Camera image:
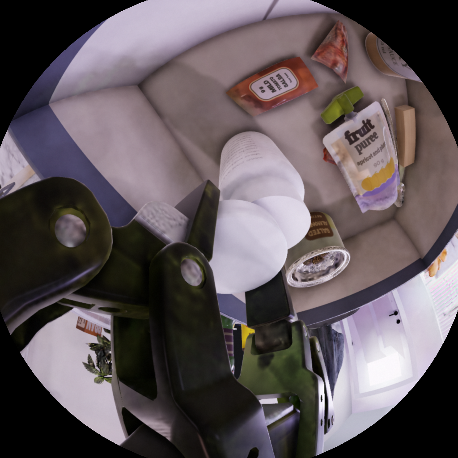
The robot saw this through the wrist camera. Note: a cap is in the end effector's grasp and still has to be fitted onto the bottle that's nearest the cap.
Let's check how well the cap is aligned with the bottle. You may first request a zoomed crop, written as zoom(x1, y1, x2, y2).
zoom(80, 120, 340, 380)
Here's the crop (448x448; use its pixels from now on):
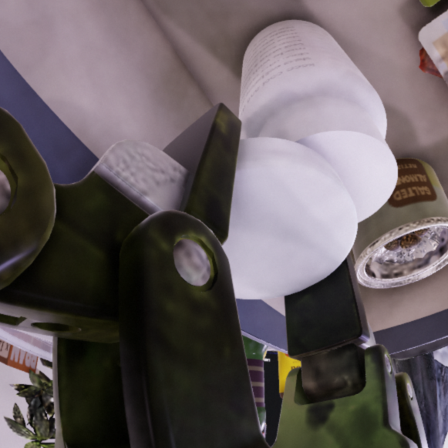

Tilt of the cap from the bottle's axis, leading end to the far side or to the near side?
far side

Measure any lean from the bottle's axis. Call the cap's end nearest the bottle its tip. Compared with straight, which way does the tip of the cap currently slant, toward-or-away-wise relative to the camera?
Away from the camera

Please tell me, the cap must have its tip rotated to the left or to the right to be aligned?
To the right.

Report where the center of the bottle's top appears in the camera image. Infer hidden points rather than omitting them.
(329, 190)

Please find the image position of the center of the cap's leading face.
(259, 216)

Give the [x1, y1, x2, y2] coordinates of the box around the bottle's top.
[257, 130, 397, 232]

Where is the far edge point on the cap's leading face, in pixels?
(273, 269)

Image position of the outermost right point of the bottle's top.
(397, 180)

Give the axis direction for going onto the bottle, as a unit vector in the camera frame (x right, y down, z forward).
[-0.01, -0.72, 0.70]

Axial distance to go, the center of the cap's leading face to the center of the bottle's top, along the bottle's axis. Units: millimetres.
7 mm

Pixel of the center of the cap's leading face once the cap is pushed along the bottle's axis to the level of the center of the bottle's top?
(258, 198)
